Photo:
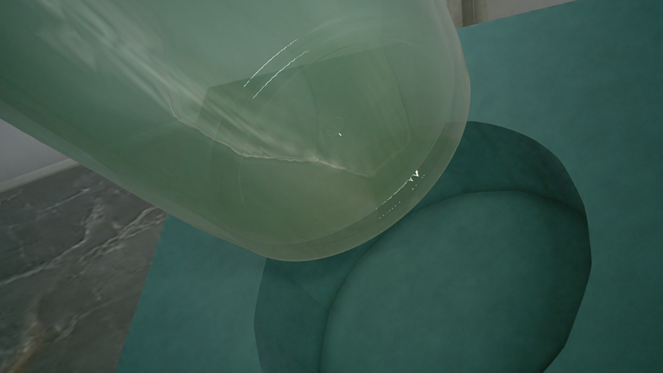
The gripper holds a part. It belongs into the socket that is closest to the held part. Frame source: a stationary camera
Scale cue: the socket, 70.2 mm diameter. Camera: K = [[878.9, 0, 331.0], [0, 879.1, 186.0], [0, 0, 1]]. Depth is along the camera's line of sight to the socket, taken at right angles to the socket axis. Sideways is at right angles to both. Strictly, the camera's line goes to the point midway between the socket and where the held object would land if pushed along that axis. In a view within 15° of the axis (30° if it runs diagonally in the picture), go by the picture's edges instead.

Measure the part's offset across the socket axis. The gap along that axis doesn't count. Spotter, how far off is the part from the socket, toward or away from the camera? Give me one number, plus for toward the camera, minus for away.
-29.9 mm

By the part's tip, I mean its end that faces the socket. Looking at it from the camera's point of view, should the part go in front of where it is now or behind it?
front

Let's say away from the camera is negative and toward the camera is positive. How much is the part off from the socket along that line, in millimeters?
-29.9 mm
